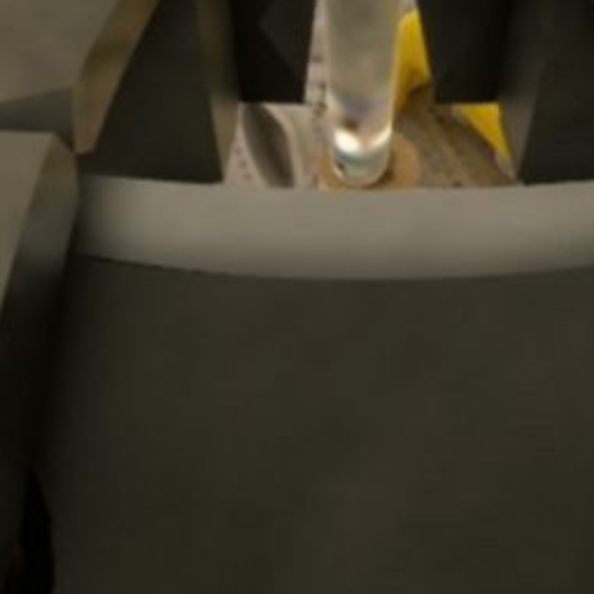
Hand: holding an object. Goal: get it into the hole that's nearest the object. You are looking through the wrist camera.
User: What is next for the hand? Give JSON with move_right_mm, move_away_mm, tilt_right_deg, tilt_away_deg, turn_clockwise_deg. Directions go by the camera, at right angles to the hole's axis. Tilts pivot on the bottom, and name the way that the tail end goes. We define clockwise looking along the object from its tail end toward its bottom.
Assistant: {"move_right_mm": 2.9, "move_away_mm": 3.5, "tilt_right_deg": 1, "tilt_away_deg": 0, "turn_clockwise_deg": 0}
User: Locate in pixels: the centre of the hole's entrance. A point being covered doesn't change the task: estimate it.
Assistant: (369, 163)
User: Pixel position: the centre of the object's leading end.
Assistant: (358, 168)
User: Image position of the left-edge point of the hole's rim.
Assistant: (339, 161)
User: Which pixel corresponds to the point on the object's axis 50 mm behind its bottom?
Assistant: (361, 38)
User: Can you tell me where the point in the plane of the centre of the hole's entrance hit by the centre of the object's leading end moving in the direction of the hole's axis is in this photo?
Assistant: (358, 172)
